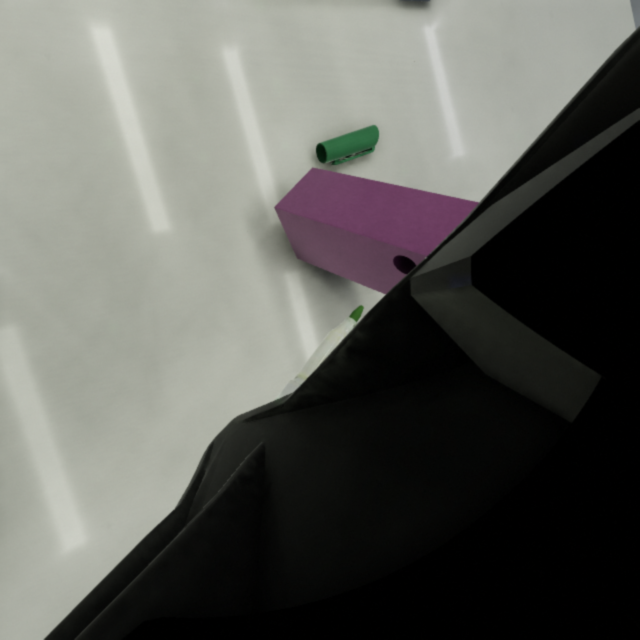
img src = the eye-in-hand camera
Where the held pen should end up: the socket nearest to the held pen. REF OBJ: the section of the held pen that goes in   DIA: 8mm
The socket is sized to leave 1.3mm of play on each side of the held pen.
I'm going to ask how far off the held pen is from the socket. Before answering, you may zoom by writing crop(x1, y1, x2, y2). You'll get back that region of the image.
crop(280, 240, 510, 470)
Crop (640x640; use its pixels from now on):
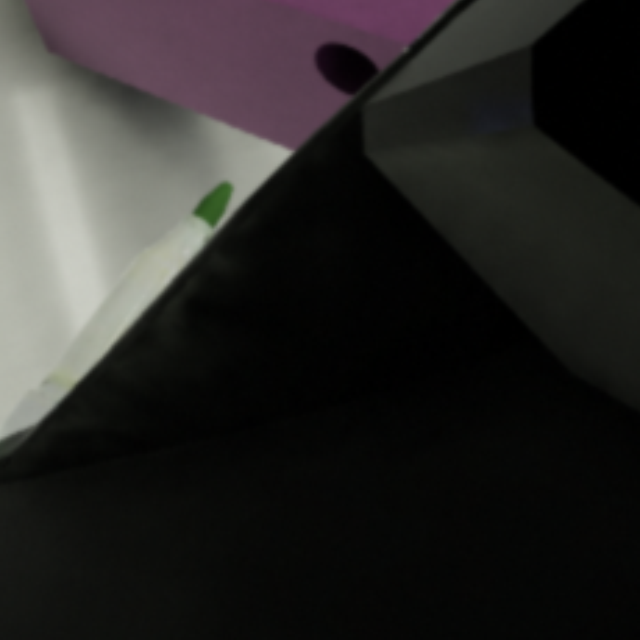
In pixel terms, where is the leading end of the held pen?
[229, 184]
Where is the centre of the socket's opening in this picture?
[347, 70]
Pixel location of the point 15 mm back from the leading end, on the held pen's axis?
[165, 273]
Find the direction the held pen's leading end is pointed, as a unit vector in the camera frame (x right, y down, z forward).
[0.56, -0.73, 0.38]
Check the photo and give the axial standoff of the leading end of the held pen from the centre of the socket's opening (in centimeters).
2.72 cm
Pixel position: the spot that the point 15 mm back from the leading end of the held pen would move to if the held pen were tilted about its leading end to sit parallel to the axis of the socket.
[162, 275]
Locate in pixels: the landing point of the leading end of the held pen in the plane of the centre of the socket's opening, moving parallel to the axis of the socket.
[336, 35]
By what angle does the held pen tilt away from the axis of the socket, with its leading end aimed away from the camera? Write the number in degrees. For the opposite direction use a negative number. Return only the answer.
4
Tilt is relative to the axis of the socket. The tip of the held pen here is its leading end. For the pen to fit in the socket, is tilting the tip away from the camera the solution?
No
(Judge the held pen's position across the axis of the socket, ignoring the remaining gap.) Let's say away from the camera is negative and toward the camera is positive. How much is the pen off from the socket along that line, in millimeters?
+5.3 mm
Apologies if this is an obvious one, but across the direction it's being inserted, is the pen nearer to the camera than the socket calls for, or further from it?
nearer
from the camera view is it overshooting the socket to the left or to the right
to the left
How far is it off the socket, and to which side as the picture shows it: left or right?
4.0 mm to the left
